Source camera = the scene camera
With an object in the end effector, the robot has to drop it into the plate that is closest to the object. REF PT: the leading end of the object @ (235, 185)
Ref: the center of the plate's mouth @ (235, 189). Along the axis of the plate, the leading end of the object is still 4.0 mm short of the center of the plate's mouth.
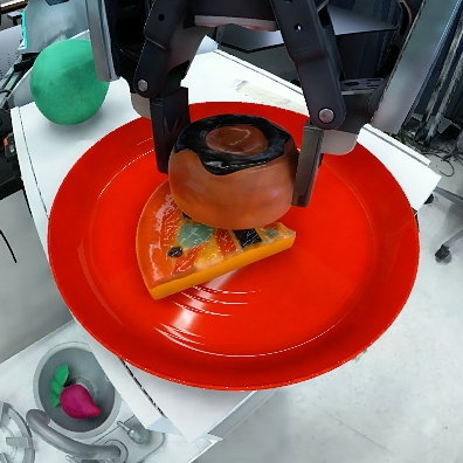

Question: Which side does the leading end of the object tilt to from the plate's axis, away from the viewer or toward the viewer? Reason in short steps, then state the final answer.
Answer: Leading end at (235, 185)
20 mm back along its center line: (236, 147)
If it were straight, that would be at (238, 150)
The difference has a component of 2.6 px away from the viewer
At about 1.36 px/mm, that's 2.6 / 1.36 = 1.9 mm
Its top leans asin(1.9 / 20) = 5° that way, so its leading end points toward the viewer
Final answer: toward
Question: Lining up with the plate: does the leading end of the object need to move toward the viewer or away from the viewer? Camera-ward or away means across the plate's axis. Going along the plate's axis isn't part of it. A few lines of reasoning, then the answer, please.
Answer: Leading end at (235, 185), plate at (235, 189)
Gap along the axis ≈ 4.0 mm
Pushed straight in, it lands at (235, 191)
Its miss has a component of 2.9 px toward the viewer
Scale that way ≈ 1.44 px/mm
Offset = 2.9 / 1.44 = 2.0 mm
Final answer: away
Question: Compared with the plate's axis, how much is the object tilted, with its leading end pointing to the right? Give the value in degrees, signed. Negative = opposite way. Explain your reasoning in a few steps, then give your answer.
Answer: Leading end at (235, 185)
20 mm back along its center line: (236, 147)
If it were straight, that would be at (238, 150)
The difference has a component of 2.0 px to the left
At about 2.34 px/mm, that's 2.0 / 2.34 = 0.9 mm
Its top leans asin(0.9 / 20) = 3° that way, so its leading end points to the right
Final answer: 3
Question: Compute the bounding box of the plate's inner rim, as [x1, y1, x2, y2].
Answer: [51, 103, 412, 383]
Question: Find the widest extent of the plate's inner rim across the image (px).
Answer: 362
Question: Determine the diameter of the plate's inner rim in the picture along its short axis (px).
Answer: 279
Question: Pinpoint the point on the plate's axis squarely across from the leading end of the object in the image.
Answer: (235, 182)
